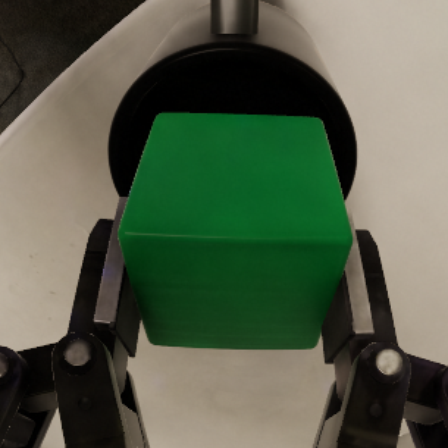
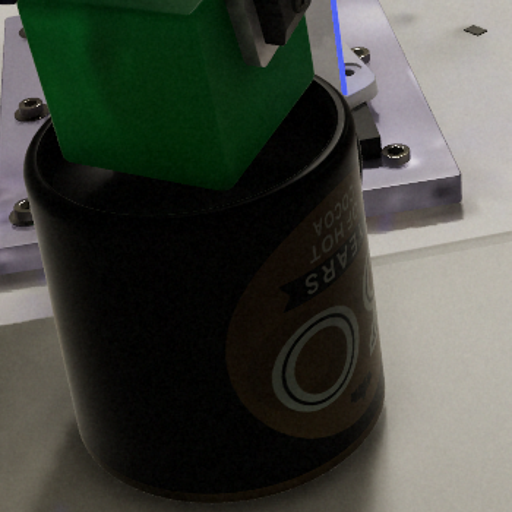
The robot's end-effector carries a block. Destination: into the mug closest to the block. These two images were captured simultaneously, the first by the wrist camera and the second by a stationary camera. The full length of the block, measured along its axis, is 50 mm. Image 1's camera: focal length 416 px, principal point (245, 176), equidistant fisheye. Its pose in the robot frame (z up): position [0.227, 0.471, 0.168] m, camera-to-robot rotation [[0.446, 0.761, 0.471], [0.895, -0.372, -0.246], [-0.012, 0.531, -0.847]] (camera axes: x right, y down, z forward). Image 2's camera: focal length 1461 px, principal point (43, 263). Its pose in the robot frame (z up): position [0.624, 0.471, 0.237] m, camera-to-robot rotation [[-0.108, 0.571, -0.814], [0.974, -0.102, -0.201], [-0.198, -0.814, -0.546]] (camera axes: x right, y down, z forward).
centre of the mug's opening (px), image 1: (230, 172)
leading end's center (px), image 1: (237, 177)
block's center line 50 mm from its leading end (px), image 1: (234, 307)
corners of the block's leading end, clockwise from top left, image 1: (156, 110), (322, 115), (302, 230), (169, 226)
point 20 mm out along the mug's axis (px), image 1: (228, 207)
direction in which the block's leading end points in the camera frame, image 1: [0.00, -0.63, 0.78]
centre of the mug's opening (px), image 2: (183, 131)
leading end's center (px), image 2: (190, 120)
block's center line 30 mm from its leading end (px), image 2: (166, 23)
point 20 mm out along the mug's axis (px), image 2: (172, 63)
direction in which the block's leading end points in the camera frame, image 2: [0.25, 0.74, 0.62]
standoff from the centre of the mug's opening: 3.6 mm
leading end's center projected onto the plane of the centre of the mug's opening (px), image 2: (192, 132)
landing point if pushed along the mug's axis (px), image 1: (237, 171)
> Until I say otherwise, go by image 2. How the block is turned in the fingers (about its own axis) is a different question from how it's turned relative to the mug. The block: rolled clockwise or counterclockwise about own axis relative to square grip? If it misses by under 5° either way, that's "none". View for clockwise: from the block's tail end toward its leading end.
none
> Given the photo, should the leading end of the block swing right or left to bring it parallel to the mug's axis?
left
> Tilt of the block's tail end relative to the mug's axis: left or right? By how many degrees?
left, 3°
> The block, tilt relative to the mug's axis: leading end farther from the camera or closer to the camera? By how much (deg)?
farther, 6°
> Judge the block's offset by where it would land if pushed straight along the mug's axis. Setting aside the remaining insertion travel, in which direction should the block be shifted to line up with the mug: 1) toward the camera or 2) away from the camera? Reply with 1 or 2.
2
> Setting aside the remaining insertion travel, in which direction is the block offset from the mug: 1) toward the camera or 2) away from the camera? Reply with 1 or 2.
1
